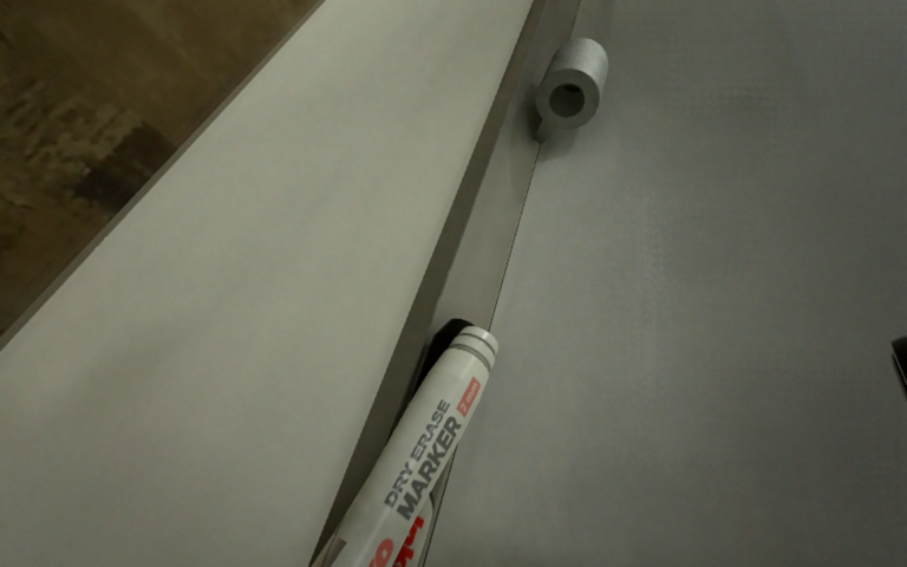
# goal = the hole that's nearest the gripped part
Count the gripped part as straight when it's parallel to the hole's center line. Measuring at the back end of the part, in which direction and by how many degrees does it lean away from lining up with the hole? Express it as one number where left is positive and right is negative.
+8°
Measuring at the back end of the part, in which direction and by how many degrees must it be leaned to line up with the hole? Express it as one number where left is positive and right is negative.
-8°
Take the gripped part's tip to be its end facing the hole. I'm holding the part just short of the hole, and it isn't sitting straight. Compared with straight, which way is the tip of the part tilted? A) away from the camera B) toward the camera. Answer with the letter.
A
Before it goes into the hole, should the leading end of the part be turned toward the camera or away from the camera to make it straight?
toward
